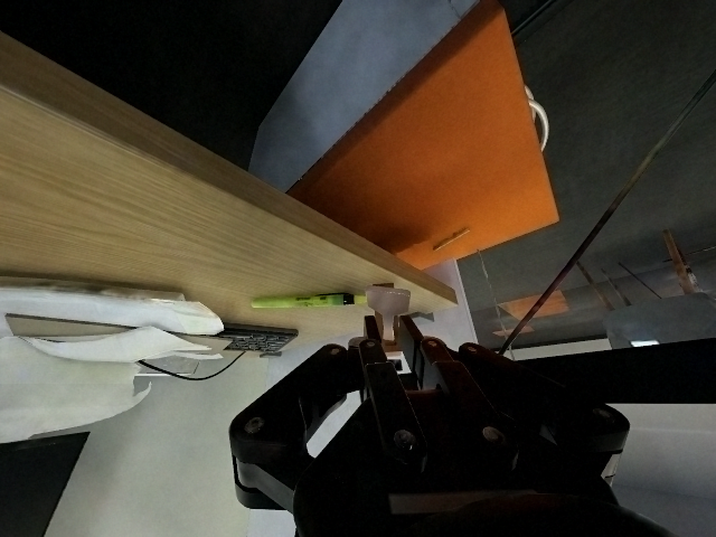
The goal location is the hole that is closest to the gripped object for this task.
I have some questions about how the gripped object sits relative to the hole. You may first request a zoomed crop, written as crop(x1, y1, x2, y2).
crop(340, 260, 460, 380)
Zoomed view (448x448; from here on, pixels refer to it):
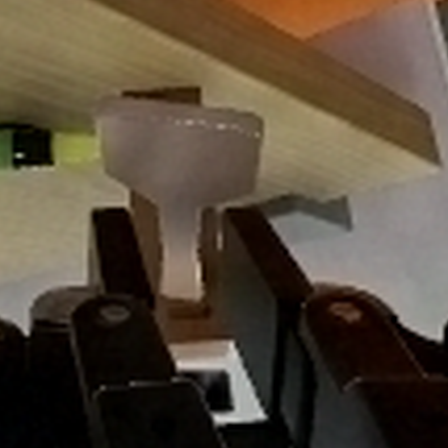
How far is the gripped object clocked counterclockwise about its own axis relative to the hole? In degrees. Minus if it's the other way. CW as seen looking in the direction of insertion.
-12
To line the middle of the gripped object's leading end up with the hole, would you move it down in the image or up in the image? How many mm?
Down, 4.0 mm
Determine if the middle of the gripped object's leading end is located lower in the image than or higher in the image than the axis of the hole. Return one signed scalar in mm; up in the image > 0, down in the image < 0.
4.0
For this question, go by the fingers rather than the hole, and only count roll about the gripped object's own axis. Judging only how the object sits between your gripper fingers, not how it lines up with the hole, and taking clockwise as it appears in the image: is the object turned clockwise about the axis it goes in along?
Yes
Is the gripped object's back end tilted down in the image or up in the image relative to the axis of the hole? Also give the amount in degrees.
Down, 1 degree
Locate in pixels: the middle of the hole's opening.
(189, 312)
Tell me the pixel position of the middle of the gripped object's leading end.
(181, 293)
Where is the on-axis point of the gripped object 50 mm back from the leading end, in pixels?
(180, 258)
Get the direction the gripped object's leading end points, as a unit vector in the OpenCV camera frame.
[0.12, 0.43, 0.89]
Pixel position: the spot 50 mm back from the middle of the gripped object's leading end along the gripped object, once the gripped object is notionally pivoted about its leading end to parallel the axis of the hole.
(178, 253)
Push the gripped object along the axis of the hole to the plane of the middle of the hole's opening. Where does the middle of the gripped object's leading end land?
(181, 298)
